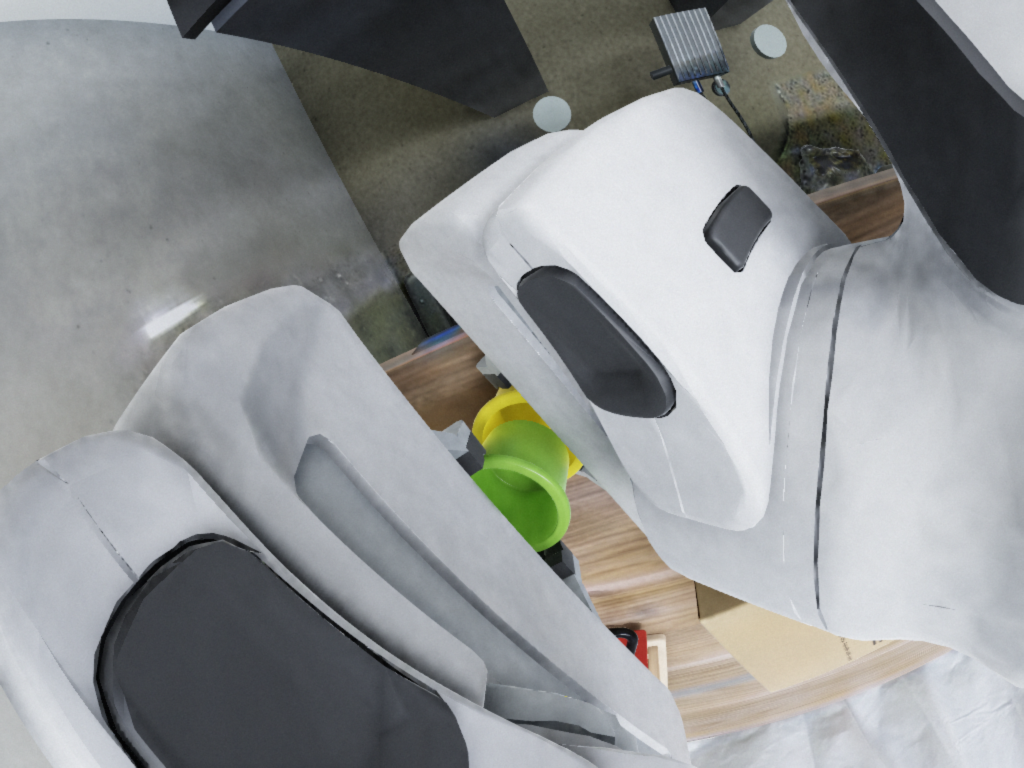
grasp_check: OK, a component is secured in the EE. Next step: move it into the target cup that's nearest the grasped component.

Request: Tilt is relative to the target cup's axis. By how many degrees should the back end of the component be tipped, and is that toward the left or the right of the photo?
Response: 7°, toward the right.

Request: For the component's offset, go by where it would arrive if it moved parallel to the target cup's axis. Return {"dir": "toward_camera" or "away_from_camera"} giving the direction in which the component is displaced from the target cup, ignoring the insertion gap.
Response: {"dir": "away_from_camera"}

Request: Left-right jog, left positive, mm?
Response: -0.7 mm

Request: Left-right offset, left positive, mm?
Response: 0.7 mm

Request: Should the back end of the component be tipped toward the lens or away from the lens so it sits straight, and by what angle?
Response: Away from the lens, 2°

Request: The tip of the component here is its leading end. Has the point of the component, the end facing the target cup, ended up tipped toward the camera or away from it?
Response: Away from it
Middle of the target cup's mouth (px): (530, 444)
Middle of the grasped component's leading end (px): (526, 456)
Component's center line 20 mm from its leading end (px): (515, 484)
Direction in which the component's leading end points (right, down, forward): [0.25, -0.44, 0.87]
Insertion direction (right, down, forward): [0.14, -0.49, 0.86]
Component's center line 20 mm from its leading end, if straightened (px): (520, 486)
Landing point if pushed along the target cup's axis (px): (527, 450)
